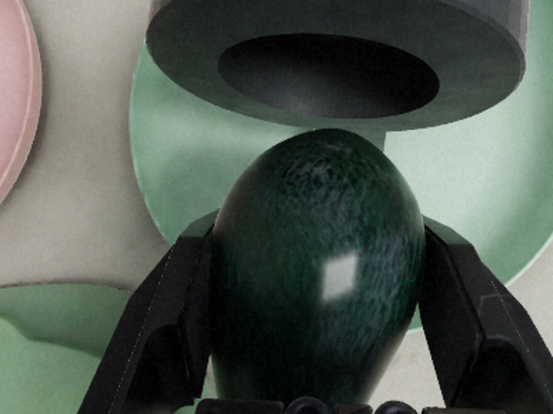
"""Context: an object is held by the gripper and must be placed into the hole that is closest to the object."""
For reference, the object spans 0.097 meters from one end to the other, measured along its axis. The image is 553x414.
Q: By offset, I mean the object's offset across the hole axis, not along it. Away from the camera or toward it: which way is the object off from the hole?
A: away

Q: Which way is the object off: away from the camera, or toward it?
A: away

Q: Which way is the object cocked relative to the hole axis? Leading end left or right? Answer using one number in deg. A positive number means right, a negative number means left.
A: 5.9

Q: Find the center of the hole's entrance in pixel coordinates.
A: (325, 86)

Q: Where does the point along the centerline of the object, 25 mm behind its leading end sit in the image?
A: (323, 217)

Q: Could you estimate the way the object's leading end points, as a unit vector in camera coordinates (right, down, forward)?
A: [0.22, -0.97, 0.08]

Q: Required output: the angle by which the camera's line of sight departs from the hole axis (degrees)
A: 69.2

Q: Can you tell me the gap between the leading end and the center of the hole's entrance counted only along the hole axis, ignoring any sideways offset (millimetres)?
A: 10.1

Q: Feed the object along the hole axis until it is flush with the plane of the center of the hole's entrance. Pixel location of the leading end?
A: (345, 96)
